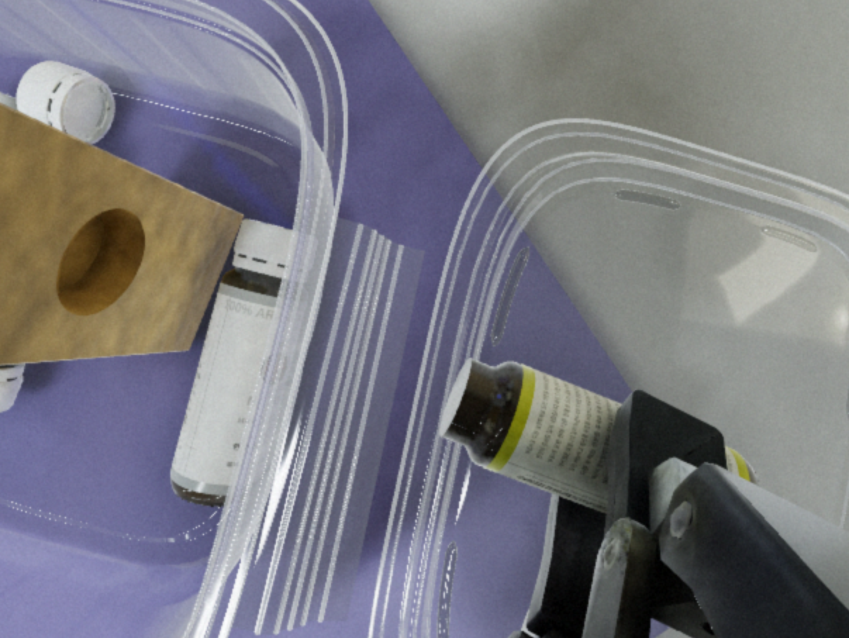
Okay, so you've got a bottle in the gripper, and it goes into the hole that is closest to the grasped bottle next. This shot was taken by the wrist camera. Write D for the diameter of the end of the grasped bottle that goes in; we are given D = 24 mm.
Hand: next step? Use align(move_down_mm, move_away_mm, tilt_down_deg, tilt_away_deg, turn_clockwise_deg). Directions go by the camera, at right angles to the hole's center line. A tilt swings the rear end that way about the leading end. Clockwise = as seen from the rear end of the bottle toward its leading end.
align(0.3, -5.0, 0, -9, 0)
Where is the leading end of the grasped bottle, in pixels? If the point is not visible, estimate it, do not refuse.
(455, 396)
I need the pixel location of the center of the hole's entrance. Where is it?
(104, 262)
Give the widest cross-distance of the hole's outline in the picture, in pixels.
117
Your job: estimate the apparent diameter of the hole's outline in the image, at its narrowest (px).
73
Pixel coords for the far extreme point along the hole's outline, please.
(136, 274)
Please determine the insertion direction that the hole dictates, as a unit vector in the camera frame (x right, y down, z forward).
[-0.93, -0.35, 0.04]
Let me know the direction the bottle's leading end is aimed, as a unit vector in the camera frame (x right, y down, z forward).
[-0.92, -0.38, -0.11]
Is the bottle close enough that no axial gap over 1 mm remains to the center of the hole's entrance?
no
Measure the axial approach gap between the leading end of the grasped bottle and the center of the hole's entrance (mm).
82.3
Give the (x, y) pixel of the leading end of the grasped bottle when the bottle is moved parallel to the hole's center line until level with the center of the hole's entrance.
(118, 265)
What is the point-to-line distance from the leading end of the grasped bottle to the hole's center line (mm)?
5.0
